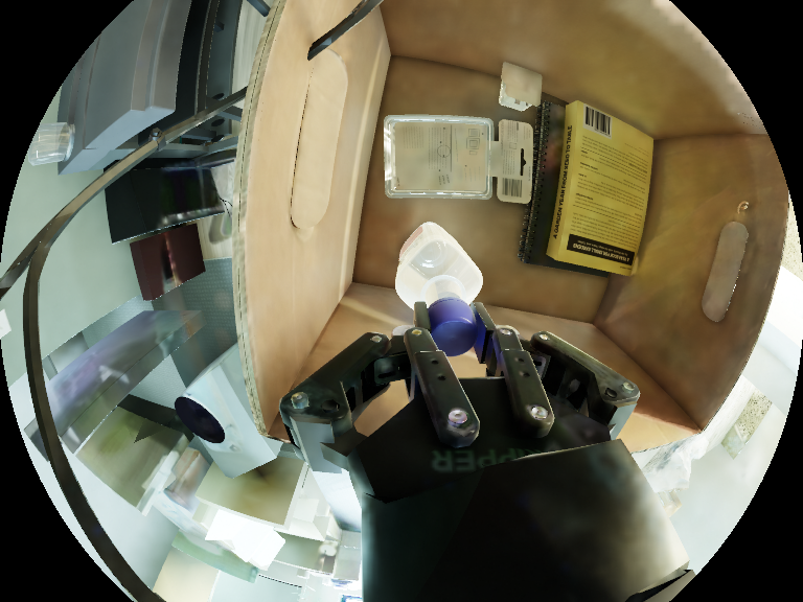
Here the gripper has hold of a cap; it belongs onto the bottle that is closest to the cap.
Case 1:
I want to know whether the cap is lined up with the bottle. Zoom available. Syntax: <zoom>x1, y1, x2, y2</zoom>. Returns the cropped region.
<zoom>390, 260, 500, 370</zoom>
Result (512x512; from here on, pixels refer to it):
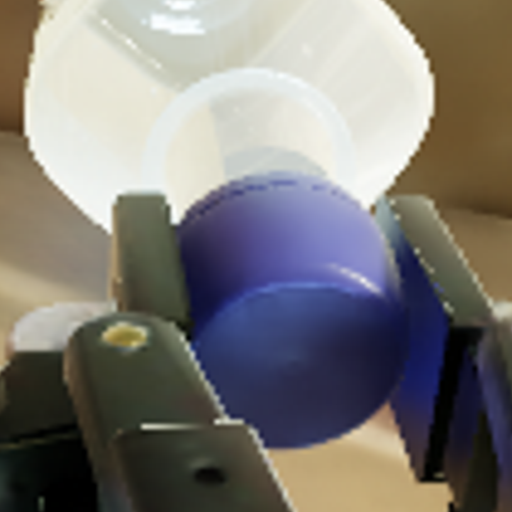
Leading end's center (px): (271, 263)
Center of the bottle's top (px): (263, 223)
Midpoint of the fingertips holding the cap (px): (268, 259)
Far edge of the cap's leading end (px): (294, 347)
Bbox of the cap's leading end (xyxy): [159, 166, 380, 351]
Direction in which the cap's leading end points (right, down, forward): [0.02, -0.52, 0.85]
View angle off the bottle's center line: 25°
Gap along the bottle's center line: 13.9 mm
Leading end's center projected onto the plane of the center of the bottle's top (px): (260, 219)
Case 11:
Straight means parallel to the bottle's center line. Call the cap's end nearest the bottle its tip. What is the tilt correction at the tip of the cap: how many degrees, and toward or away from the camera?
8° away from the camera
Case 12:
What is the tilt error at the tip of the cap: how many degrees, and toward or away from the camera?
8° toward the camera
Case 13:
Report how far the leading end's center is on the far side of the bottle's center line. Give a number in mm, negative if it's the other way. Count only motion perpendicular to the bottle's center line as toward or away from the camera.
-0.7
